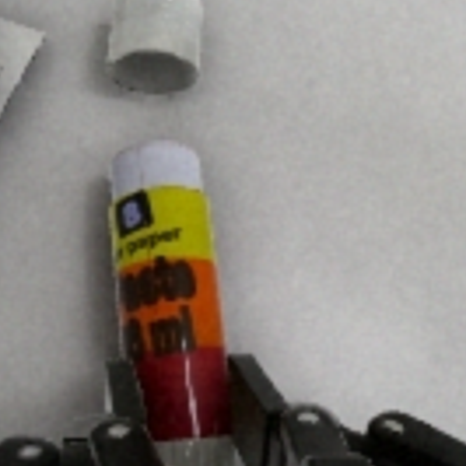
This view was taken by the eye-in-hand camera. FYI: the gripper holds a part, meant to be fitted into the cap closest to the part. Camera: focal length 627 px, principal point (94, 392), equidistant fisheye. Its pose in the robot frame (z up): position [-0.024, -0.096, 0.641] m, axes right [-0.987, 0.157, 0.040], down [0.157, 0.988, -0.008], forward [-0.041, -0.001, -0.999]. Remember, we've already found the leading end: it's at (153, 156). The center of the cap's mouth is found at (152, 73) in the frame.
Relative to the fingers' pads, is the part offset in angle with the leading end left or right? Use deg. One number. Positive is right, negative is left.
-1
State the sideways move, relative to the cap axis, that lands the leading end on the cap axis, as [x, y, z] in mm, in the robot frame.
[1.9, -0.5, -0.4]
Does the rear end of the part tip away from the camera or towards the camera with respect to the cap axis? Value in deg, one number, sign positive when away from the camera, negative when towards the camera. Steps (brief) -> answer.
If it were straight, the part would be seen about 67° from end-on
It's seen about 65° from end-on
Its rear end leans 67 - 65 = 2° towards the camera, so its leading end points away from the camera
Answer: -2
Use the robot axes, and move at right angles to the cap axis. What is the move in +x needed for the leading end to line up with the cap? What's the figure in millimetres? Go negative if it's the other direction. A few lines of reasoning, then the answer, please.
Move right ≈ -2.0 mm, along [-0.96, 0.25, 0.10]
Move away from the camera ≈ 0.2 mm, along [-0.09, 0.02, -1.00]
x: -2.0 × -0.96 + 0.2 × -0.09 = 1.9 mm
Answer: 1.9
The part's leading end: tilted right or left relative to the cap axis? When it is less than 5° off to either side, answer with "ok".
Left
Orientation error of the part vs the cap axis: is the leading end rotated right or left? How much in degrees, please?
Left, 10°
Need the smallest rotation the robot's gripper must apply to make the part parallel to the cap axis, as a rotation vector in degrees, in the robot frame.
[-4, 1, -10]
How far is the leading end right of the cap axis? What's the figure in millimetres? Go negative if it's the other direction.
2.0
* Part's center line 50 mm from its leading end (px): (170, 318)
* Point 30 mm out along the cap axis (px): (146, 157)
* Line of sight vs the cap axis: 60°
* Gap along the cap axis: 29.5 mm
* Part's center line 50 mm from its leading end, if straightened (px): (140, 319)
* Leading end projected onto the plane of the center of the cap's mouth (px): (159, 73)
